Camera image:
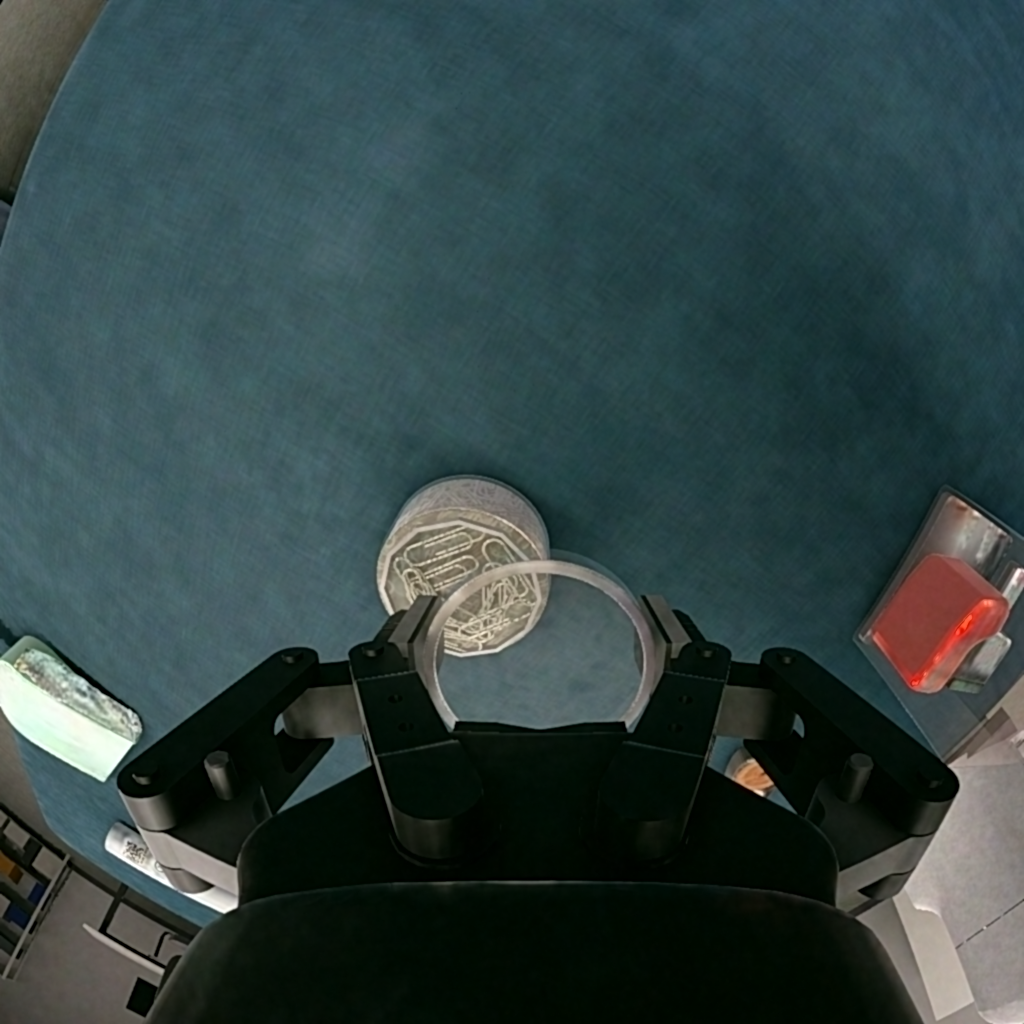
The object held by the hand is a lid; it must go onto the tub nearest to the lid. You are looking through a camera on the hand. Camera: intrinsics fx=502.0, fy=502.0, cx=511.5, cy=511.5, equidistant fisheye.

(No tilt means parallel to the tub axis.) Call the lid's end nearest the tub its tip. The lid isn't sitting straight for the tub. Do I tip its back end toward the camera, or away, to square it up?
Away
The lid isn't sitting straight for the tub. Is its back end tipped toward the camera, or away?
Toward
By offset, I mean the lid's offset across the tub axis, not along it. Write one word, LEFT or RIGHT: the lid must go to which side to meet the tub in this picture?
LEFT
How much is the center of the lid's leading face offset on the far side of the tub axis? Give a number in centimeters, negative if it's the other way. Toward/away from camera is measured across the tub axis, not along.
-0.35
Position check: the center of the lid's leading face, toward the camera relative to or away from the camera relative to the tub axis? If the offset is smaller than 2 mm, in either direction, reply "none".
toward
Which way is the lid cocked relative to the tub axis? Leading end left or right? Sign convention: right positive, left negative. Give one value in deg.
2
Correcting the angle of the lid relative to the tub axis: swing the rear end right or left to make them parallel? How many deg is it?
2° right
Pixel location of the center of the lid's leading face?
[539, 652]
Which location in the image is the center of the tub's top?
[459, 594]
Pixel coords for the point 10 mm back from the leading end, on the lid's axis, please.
[539, 669]
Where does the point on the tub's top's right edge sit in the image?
[541, 603]
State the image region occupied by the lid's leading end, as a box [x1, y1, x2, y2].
[432, 548, 647, 738]
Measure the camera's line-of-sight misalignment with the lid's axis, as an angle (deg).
27
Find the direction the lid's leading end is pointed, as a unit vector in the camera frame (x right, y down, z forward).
[0.05, -0.19, 0.98]
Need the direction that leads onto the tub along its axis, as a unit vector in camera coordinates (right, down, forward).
[0.04, -0.41, 0.91]
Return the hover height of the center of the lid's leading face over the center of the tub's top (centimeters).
2.96
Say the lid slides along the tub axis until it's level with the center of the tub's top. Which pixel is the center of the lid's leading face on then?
[538, 594]
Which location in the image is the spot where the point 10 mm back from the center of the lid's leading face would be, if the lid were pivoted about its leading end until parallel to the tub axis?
[539, 676]
